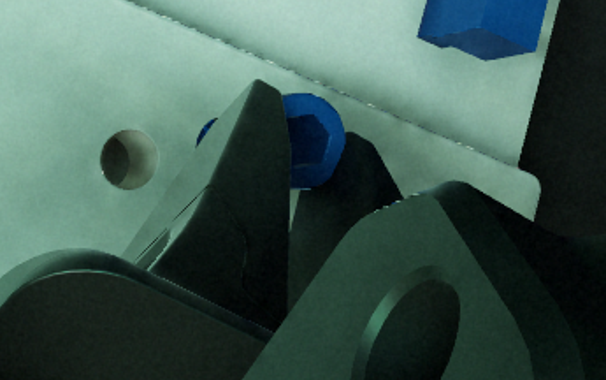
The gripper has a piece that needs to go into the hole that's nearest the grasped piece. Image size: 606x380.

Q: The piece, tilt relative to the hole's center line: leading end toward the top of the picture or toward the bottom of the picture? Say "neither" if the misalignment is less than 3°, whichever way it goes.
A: neither
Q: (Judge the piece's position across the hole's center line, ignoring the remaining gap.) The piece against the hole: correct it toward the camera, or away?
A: toward the camera
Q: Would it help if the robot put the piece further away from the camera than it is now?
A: No
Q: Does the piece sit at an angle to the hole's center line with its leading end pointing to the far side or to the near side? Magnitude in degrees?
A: 1° to the near side
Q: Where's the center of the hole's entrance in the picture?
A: (129, 159)
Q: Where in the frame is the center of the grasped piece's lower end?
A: (220, 144)
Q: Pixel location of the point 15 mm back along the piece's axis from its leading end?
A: (262, 142)
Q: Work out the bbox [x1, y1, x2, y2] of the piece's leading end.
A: [194, 117, 244, 172]
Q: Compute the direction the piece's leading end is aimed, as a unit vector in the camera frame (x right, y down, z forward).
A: [-0.52, 0.16, 0.84]
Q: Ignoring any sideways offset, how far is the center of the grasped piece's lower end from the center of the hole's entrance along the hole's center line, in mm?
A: 12.7 mm
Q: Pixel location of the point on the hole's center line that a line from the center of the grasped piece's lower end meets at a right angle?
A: (157, 155)
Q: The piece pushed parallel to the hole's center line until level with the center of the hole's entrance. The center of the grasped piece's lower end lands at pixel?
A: (189, 148)
